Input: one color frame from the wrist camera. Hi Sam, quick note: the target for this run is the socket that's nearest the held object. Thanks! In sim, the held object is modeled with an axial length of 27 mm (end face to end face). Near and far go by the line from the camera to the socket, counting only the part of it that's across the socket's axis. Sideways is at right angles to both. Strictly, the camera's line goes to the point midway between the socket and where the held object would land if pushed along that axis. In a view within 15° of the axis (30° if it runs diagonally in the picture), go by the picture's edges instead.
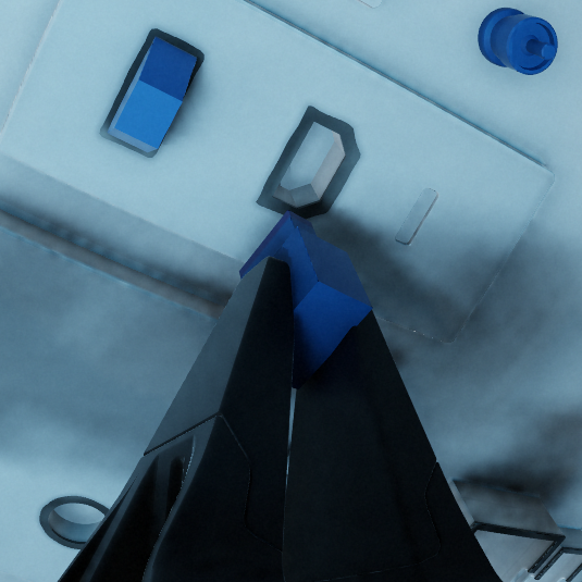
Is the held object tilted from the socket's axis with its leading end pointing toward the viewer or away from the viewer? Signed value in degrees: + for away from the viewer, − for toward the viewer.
-9
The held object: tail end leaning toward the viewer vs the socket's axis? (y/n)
No
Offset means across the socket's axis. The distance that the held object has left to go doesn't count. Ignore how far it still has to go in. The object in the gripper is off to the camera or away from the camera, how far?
Away from the camera, 6.9 mm.
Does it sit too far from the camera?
Yes.
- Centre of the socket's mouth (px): (313, 169)
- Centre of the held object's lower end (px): (278, 249)
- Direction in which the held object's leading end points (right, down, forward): [-0.26, -0.43, 0.86]
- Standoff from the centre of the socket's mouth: 14.0 mm
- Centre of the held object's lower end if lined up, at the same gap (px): (326, 193)
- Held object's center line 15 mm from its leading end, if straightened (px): (290, 285)
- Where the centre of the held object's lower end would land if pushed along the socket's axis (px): (269, 221)
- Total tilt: 9 deg
